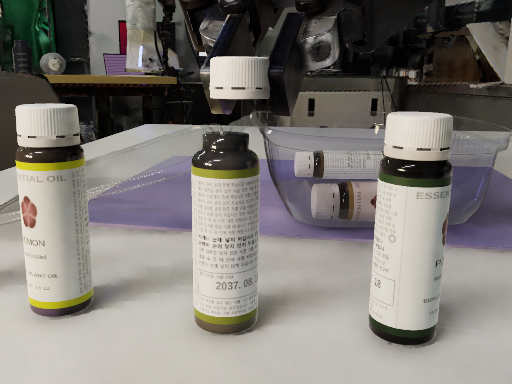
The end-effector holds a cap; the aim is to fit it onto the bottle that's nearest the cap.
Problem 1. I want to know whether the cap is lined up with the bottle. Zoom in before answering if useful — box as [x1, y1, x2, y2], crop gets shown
[180, 30, 300, 150]
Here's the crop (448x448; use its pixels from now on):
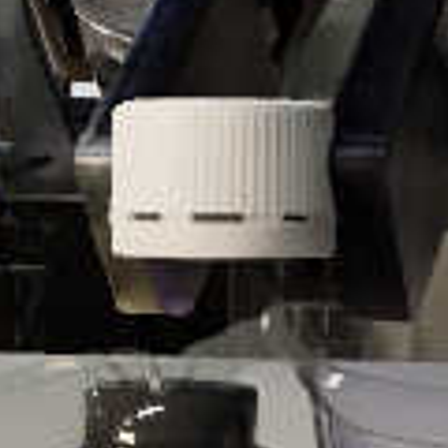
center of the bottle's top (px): (170,387)
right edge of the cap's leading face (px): (334,254)
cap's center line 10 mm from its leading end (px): (223,146)
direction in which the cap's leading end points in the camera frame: [0.00, 0.97, 0.22]

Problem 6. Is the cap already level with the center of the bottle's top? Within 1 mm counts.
no
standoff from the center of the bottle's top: 11.8 mm
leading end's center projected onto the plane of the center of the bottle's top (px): (223,377)
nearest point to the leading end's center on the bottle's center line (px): (170,258)
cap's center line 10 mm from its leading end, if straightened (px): (224,146)

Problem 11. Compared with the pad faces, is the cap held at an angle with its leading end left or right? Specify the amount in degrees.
right, 1°

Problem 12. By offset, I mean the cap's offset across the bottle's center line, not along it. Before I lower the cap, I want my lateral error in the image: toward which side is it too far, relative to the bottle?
The right.

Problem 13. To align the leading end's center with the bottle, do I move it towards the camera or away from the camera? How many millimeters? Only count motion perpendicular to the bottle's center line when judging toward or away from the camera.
Can't tell exactly from this view: probably between 12.0 mm towards and 0.0 mm. A closer look or another angle would help.

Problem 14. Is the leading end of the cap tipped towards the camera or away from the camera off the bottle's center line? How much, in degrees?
0°
